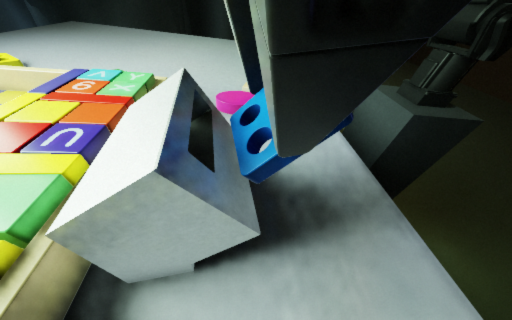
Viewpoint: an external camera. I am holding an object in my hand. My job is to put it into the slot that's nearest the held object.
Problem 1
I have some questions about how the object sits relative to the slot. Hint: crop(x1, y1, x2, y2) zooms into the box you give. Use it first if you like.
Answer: crop(70, 70, 320, 320)
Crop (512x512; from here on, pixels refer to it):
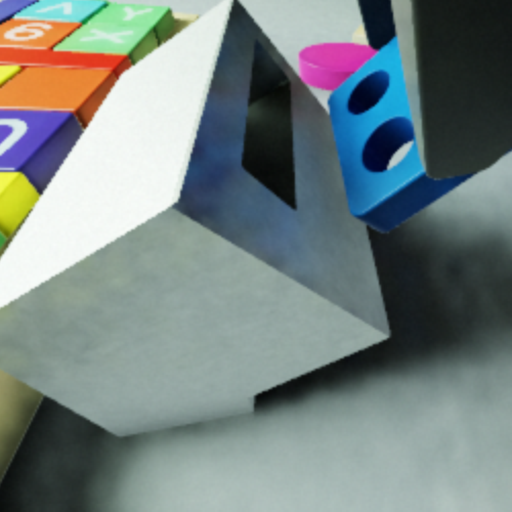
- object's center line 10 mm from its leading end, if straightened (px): [384, 137]
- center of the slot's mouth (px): [272, 110]
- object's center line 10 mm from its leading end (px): [380, 132]
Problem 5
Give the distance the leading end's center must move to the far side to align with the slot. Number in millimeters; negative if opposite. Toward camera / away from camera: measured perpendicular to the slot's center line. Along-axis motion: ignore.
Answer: -5.4
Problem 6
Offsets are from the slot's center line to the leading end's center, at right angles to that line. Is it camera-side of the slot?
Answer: No.
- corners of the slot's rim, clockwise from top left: [255, 37], [290, 79], [296, 212], [241, 167]
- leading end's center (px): [348, 157]
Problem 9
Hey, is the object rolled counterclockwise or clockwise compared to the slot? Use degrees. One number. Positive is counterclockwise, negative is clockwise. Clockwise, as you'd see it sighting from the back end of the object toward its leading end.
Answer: 1
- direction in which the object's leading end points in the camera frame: [-0.77, 0.55, 0.32]
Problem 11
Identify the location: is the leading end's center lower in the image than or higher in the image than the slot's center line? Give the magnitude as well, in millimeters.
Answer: 17.3 mm lower
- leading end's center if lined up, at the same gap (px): [301, 92]
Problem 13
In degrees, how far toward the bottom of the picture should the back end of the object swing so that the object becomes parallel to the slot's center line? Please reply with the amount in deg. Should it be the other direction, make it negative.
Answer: 9
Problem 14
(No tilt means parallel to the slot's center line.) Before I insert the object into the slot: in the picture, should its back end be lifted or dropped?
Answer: Dropped
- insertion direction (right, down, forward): [-0.87, 0.46, 0.20]
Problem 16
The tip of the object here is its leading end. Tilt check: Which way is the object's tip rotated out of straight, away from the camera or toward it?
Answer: The tip is rotated 5° away from the camera.
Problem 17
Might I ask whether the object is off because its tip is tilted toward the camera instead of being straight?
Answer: No
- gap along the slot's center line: 7.6 mm
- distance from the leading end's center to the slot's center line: 18.1 mm
